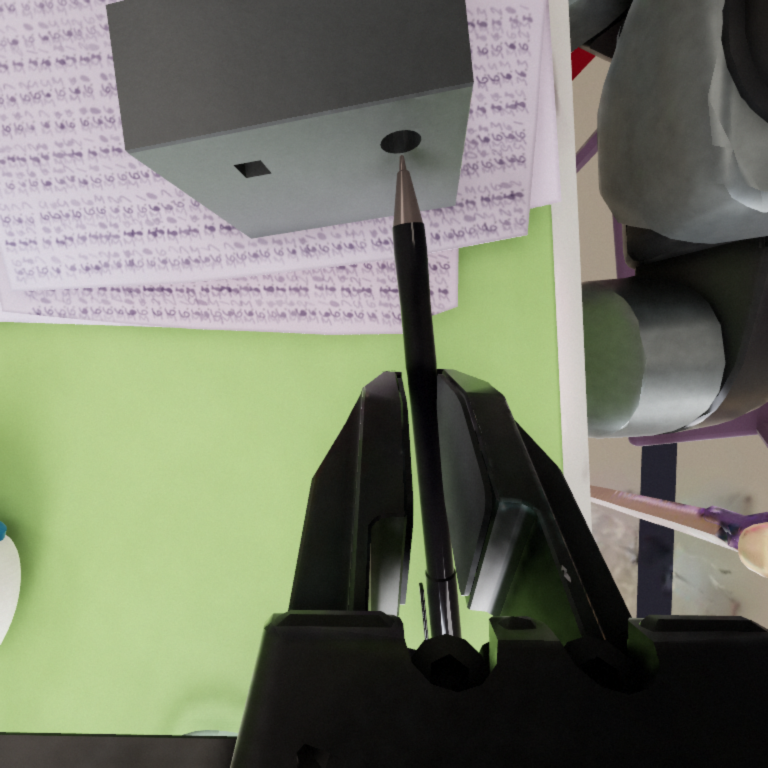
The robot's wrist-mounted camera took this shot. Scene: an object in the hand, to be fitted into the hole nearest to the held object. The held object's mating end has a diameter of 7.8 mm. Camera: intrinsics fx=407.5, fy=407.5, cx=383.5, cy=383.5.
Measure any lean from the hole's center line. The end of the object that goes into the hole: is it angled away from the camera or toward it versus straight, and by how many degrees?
Toward the camera, 8°
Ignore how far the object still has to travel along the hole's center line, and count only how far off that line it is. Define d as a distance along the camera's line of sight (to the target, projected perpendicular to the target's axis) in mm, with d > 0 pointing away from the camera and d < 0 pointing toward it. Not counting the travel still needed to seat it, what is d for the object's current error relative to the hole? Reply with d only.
2.3
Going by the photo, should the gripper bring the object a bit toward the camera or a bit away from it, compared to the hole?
A bit toward the camera, 2.3 mm.
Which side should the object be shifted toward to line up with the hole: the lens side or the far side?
the lens side
